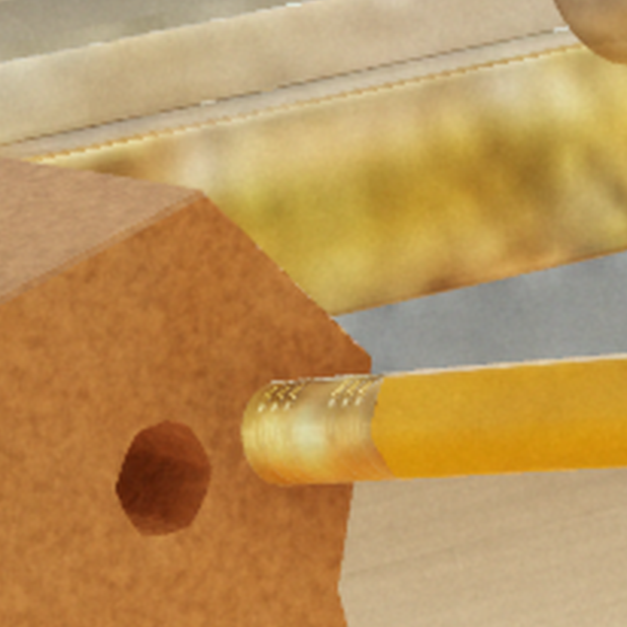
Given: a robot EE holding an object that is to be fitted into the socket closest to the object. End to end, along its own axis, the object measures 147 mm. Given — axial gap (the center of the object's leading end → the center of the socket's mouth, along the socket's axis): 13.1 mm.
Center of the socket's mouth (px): [164, 478]
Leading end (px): [280, 431]
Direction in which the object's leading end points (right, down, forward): [-0.69, 0.00, 0.73]
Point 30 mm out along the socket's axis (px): [431, 542]
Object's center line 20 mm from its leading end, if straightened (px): [465, 472]
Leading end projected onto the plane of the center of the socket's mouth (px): [166, 406]
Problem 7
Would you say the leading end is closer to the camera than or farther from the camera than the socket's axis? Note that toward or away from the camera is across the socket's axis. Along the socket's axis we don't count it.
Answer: Closer
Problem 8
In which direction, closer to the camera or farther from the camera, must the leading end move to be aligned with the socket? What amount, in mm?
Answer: 1.2 mm farther
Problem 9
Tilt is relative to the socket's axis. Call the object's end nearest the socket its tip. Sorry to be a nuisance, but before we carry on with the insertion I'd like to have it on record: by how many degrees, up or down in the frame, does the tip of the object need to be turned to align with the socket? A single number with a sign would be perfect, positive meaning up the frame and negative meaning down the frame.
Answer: +11°
